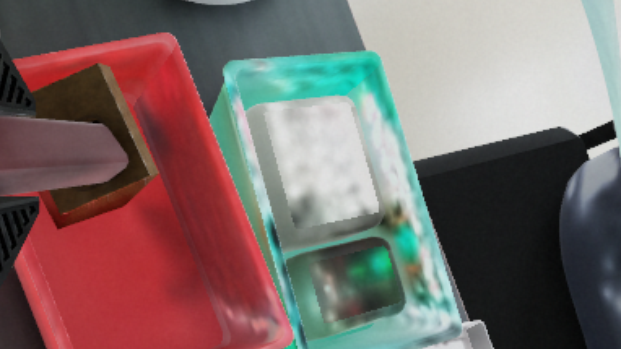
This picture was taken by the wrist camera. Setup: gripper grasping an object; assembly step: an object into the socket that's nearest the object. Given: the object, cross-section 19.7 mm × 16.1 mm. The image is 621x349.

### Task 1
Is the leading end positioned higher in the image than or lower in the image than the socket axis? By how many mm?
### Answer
Lower, 0.1 mm
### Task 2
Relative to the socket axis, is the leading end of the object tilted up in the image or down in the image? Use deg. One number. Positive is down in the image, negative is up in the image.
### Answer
+1
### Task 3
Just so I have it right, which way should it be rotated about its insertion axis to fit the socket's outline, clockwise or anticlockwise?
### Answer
Clockwise
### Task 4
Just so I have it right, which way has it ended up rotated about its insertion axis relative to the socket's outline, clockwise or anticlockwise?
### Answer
Anticlockwise
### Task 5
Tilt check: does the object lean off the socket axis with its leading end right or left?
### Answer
Right
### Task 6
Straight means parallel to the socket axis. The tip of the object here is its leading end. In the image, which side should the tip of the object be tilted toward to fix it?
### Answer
Left
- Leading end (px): (100, 153)
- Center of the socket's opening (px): (87, 153)
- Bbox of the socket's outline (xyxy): [54, 119, 119, 187]
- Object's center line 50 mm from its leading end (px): (44, 154)
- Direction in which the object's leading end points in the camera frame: [0.07, -0.10, 0.99]
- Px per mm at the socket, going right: 2.6
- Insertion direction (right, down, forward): [-0.04, -0.11, 0.99]
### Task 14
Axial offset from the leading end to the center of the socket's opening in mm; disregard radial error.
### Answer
Unclear from nearly end-on: roughly 0 to 19 mm. A side view would settle it.
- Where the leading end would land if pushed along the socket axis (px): (102, 153)
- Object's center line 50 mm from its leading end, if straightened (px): (61, 156)
